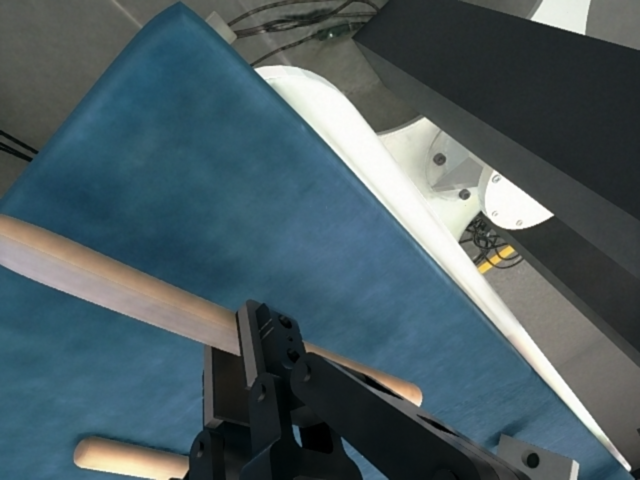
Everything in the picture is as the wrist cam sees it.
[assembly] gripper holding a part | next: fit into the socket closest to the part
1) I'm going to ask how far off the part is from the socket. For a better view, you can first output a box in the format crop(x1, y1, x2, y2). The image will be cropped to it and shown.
crop(370, 260, 590, 480)
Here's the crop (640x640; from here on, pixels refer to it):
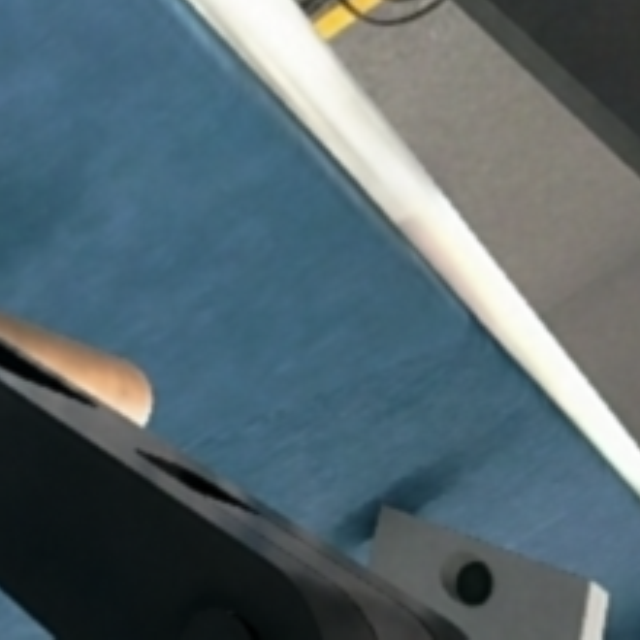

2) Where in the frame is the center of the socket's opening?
(466, 578)

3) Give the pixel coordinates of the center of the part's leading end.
(128, 403)

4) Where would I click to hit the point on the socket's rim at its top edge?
(458, 551)

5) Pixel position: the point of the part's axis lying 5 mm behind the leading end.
(113, 397)

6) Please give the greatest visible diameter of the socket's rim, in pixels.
60 px

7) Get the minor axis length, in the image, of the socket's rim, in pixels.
49 px

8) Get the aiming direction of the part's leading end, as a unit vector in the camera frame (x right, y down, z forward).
[0.70, 0.44, 0.56]

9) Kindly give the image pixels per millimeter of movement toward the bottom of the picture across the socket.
3.6

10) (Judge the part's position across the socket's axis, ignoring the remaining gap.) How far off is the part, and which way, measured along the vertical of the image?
4.1 mm toward the bottom

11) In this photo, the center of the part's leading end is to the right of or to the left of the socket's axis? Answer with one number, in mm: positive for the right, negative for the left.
-3.0

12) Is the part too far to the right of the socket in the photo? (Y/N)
N
